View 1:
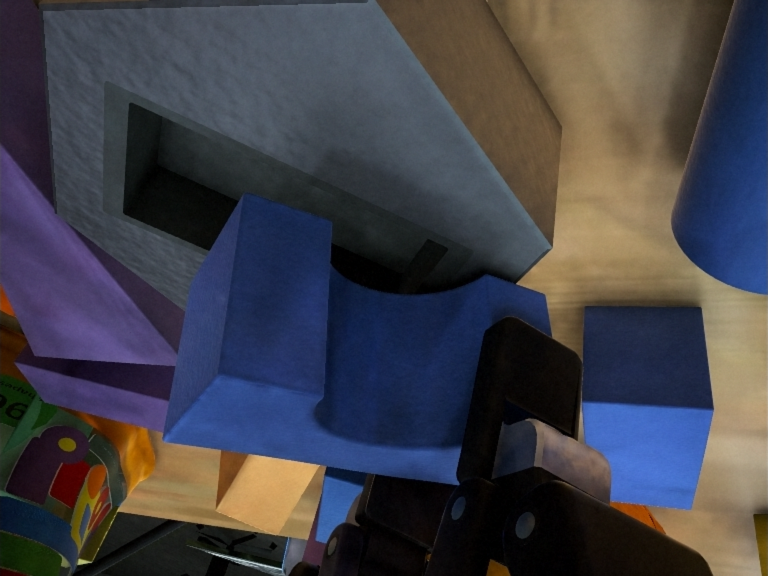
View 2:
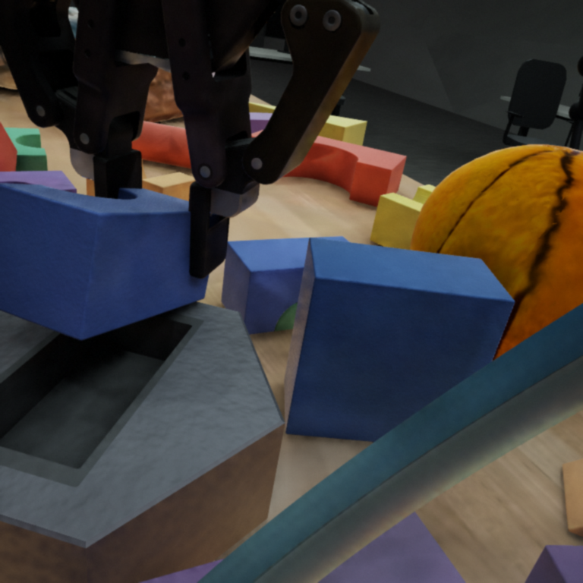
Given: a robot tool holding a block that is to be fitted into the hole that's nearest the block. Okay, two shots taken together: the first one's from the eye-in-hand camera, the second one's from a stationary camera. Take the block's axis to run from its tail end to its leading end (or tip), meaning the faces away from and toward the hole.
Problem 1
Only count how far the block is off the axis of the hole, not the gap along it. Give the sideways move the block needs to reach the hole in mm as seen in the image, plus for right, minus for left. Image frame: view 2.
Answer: -7 mm
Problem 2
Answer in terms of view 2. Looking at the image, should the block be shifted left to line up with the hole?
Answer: Yes
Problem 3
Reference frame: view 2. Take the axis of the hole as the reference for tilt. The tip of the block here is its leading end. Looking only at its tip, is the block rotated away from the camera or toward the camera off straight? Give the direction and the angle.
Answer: Toward the camera, 12°
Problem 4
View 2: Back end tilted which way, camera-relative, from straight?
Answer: Away from the camera.
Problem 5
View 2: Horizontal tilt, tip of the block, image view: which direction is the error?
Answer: Left
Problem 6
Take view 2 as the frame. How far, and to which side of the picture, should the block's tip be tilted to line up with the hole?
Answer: 9° to the right
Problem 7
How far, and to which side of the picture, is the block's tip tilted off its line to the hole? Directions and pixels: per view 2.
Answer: 9° to the left
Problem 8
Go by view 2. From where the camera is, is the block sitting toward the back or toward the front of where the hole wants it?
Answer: back
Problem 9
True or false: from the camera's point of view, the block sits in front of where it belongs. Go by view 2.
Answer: False
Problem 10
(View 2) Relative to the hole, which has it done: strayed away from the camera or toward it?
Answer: away
